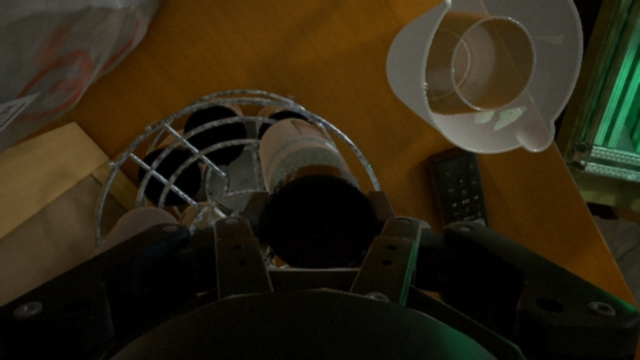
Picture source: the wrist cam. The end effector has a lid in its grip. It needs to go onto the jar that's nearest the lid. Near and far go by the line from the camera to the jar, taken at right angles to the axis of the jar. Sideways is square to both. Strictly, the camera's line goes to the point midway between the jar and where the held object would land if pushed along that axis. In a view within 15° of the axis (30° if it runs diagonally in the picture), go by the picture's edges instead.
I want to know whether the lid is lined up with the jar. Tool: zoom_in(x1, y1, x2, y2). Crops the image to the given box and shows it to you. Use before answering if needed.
zoom_in(220, 90, 410, 280)
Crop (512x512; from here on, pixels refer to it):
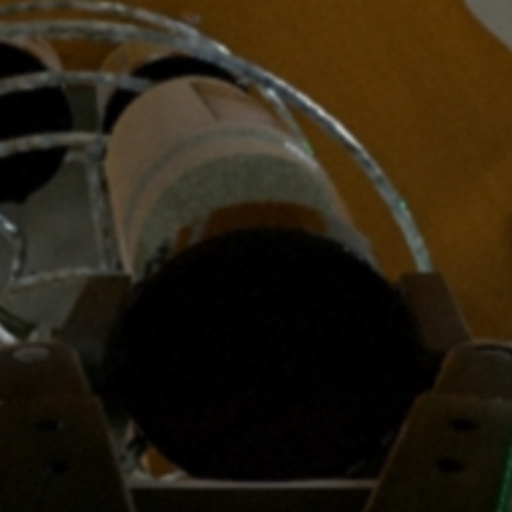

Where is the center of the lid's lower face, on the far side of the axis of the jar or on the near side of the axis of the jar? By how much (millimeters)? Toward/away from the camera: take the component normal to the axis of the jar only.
Far side, 6 mm

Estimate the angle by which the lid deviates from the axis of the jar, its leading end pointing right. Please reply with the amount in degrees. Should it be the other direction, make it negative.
10.4

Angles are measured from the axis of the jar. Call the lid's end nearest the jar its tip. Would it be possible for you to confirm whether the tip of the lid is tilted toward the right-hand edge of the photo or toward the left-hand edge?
It is tilted toward the right-hand edge.

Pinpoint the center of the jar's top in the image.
(236, 242)

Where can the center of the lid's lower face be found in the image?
(266, 333)

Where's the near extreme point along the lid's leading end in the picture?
(202, 214)

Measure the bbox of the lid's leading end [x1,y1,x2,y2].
[125, 199, 406, 455]

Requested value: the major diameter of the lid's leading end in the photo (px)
281 px

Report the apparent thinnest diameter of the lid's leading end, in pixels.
253 px

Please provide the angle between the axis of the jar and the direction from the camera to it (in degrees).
17.7°

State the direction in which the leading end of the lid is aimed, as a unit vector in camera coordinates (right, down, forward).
[-0.02, -0.35, 0.93]

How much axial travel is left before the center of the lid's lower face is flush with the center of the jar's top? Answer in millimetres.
30 mm

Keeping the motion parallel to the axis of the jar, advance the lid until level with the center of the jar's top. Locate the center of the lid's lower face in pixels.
(237, 277)

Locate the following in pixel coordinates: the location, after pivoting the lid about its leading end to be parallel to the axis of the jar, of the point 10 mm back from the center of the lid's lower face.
(277, 355)

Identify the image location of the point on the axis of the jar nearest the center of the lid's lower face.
(264, 292)

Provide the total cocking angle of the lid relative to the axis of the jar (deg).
10.4°
